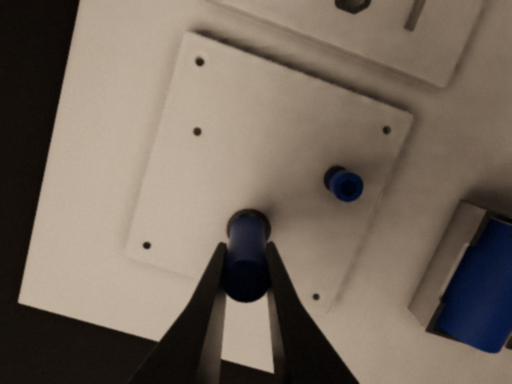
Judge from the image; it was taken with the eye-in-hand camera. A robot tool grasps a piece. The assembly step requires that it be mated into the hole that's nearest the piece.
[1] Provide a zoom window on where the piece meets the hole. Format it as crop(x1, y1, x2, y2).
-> crop(190, 180, 300, 290)
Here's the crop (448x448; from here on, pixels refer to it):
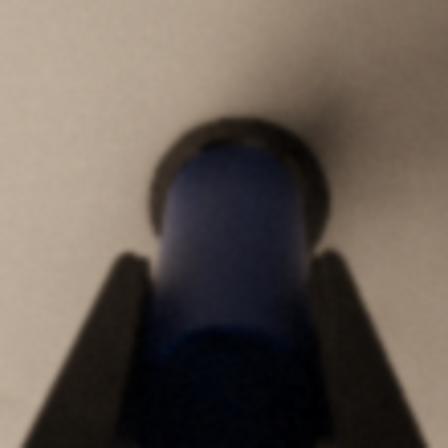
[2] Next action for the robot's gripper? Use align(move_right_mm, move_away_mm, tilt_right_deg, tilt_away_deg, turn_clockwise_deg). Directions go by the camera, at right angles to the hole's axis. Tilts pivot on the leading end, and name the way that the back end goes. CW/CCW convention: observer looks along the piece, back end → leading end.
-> align(0.6, 0.1, 0, -1, 0)
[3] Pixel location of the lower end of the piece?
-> (234, 207)
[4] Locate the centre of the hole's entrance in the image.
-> (239, 204)
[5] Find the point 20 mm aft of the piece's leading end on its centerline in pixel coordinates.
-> (232, 274)
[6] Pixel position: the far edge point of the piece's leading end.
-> (234, 270)
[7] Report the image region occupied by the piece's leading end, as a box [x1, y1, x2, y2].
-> [167, 143, 301, 269]
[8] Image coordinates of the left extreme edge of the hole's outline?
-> (167, 204)
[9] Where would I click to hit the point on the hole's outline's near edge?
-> (239, 135)
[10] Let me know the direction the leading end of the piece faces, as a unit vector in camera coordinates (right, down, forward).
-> [-0.01, -0.23, 0.97]
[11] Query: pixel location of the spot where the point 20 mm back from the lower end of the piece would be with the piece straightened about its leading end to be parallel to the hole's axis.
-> (233, 271)
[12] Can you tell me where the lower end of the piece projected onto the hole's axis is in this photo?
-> (239, 207)
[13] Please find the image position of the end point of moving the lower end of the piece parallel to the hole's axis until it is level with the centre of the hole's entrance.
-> (234, 203)
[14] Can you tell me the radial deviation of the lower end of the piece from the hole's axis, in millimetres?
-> 1
